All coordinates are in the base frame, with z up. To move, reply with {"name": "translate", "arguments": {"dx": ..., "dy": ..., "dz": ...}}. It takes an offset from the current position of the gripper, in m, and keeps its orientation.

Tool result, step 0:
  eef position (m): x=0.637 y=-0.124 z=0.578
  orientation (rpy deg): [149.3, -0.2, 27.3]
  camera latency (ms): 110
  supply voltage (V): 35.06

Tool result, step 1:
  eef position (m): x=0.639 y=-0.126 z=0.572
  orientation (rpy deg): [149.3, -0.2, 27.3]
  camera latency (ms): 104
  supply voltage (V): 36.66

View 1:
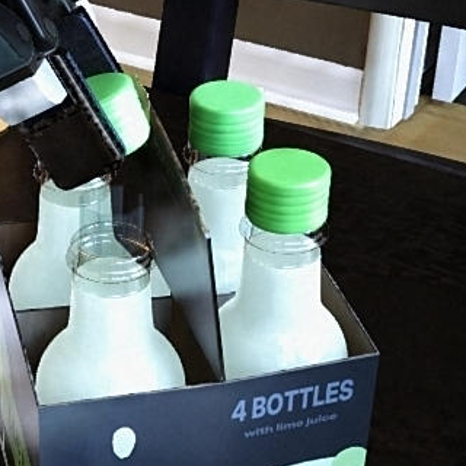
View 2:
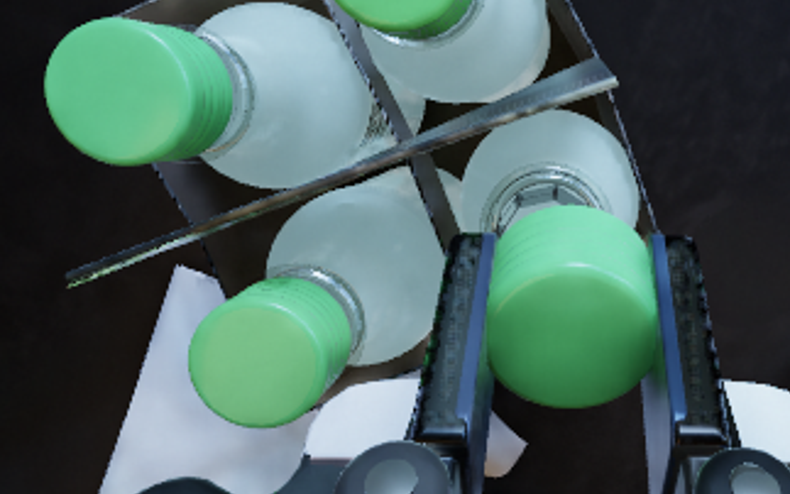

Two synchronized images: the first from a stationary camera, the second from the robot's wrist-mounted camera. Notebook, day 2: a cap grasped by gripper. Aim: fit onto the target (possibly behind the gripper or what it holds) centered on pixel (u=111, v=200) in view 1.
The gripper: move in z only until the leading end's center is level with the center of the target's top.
{"name": "translate", "arguments": {"dx": 0.000, "dy": 0.000, "dz": -0.021}}

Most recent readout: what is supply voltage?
36.66 V

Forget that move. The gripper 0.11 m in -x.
{"name": "translate", "arguments": {"dx": -0.110, "dy": 0.000, "dz": 0.000}}
